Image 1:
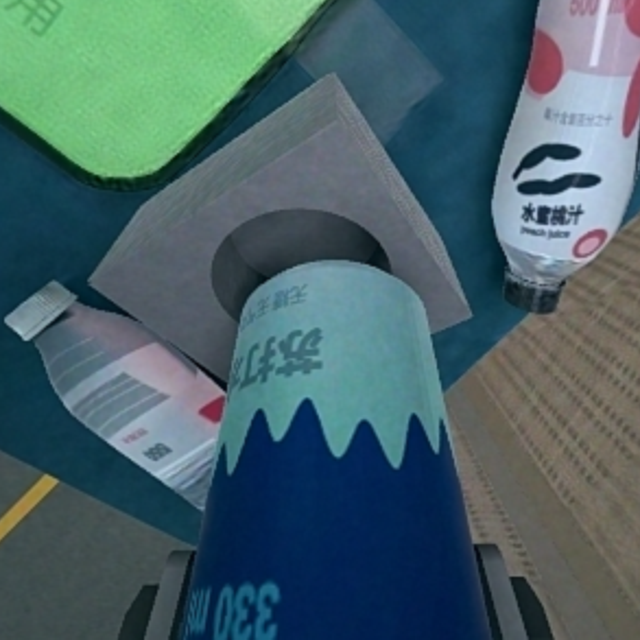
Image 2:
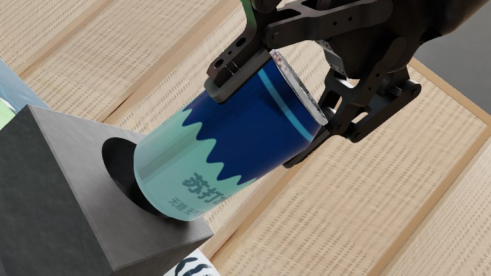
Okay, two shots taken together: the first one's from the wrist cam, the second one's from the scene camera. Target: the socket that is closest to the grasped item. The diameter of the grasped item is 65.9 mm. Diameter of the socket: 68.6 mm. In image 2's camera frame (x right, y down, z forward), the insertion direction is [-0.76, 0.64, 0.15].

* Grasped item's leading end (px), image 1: (333, 305)
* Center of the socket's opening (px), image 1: (302, 284)
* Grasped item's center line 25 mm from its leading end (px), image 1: (334, 368)
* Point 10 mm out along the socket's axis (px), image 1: (301, 303)
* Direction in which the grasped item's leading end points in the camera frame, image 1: [-0.01, -0.68, 0.73]
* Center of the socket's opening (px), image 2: (144, 175)
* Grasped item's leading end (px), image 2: (163, 183)
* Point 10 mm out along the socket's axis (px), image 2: (154, 166)
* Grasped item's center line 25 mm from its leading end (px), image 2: (190, 164)
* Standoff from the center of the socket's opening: 6.1 mm
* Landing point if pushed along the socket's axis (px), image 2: (157, 188)
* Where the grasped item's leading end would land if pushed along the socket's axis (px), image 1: (333, 294)
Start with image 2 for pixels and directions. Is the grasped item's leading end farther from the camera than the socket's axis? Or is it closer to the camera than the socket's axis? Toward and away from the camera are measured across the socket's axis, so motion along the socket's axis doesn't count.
Farther
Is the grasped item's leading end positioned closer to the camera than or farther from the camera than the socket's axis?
Farther
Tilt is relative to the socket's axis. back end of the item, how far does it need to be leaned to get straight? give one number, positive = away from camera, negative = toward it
+8.0°
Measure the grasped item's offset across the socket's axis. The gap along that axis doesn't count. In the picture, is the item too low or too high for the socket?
It's too low in the picture.
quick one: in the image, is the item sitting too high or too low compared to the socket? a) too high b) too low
b
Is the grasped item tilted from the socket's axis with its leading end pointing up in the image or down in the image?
Up
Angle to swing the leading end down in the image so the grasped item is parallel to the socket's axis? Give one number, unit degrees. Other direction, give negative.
4.2
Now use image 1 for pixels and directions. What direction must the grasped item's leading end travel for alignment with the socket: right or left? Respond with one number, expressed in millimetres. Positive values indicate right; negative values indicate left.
-12.0
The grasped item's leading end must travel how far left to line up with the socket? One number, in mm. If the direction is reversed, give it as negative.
12.0
